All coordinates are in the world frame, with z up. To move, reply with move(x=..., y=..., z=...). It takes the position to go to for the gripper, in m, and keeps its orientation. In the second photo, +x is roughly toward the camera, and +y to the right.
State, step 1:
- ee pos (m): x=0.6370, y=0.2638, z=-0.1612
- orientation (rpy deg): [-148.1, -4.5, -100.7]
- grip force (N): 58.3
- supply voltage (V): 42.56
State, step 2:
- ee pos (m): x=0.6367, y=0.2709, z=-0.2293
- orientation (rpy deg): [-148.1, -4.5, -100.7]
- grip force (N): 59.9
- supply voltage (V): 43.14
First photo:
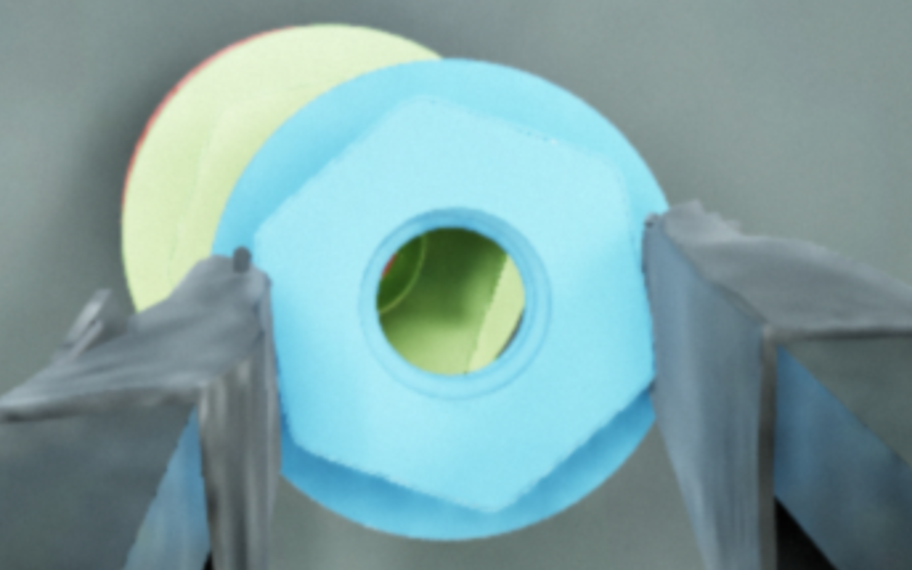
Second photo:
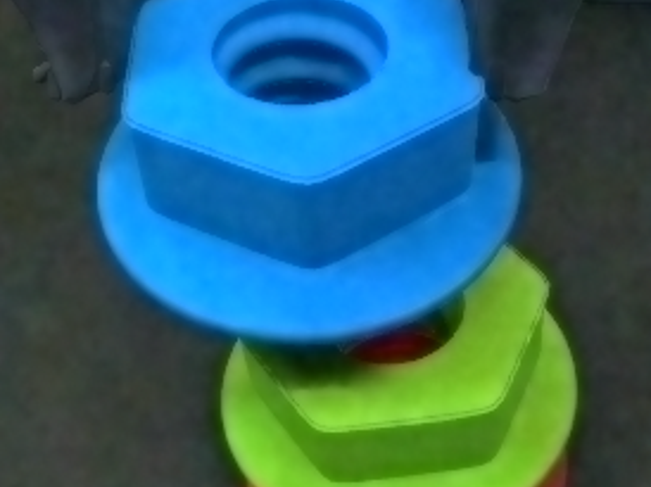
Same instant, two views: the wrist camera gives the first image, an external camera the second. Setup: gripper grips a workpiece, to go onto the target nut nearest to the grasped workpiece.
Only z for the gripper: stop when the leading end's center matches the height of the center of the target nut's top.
move(x=0.6367, y=0.2709, z=-0.2409)
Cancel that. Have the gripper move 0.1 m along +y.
move(x=0.6367, y=0.3709, z=-0.2293)
